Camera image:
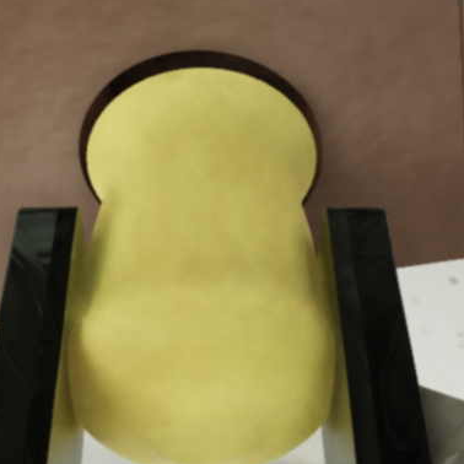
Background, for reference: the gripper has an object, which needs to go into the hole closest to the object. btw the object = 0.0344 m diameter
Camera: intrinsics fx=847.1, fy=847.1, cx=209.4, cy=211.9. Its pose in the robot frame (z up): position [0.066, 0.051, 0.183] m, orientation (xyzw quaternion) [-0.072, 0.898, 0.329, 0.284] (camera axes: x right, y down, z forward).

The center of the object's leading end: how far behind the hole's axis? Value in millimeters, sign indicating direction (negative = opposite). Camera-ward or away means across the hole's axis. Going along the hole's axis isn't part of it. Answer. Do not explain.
-0.7

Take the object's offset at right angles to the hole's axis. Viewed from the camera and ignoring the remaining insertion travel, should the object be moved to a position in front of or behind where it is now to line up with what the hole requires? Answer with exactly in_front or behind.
behind

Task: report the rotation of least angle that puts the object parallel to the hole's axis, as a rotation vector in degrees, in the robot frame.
[3, 2, 2]

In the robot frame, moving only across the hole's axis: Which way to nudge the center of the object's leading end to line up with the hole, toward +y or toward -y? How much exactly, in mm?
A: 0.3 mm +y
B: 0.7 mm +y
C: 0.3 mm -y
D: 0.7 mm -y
B

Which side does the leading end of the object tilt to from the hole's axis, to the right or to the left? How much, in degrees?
2 degrees left

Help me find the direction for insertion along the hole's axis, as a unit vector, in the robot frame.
[0.54, 0.00, -0.84]

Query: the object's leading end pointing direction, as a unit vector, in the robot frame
[0.56, -0.06, -0.83]

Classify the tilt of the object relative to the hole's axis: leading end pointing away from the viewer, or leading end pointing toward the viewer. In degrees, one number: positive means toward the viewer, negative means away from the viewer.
3

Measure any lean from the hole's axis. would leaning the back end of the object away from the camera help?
no
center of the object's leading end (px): x=201, y=162
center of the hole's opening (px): x=200, y=159
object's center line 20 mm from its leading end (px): x=201, y=257
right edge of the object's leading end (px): x=314, y=166
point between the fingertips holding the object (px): x=202, y=248
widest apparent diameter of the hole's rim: 244 px
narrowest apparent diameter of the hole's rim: 198 px
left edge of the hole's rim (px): x=78, y=152
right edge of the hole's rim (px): x=321, y=165
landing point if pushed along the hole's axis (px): x=202, y=155
